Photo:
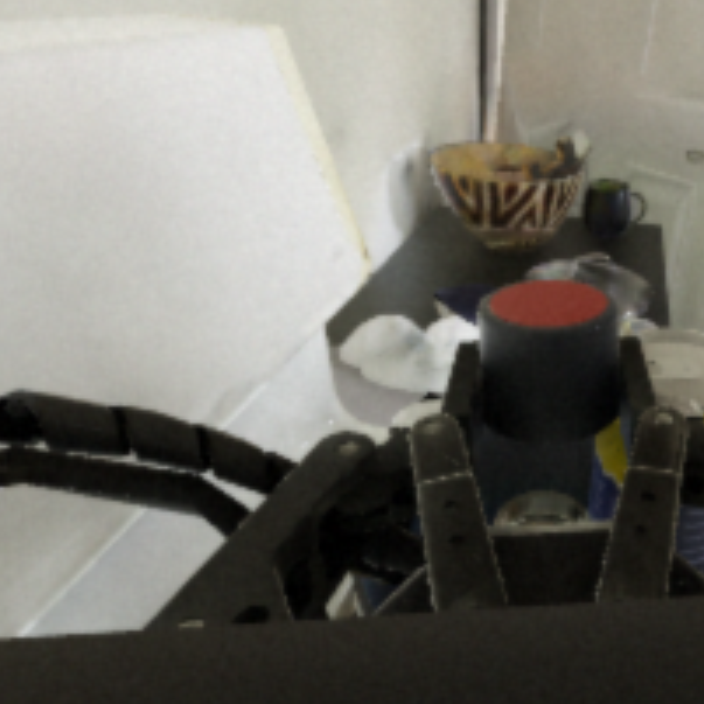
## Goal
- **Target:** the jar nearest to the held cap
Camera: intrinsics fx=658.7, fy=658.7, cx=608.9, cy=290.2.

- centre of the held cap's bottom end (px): [551, 402]
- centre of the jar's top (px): [543, 525]
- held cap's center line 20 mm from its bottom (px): [550, 344]
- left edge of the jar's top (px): [493, 523]
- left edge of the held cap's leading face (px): [478, 403]
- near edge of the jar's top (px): [540, 565]
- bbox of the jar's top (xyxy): [493, 490, 592, 565]
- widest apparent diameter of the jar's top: 99 px
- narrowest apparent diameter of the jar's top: 74 px
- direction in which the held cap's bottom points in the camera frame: [-0.02, 0.93, 0.37]
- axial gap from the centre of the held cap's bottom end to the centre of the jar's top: 48.5 mm
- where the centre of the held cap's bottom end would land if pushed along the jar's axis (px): [543, 521]
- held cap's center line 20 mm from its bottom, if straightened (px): [554, 346]
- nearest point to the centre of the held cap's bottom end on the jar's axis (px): [551, 406]
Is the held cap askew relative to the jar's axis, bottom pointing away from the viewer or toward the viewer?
toward
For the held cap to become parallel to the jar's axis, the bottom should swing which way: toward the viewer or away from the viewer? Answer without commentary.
away
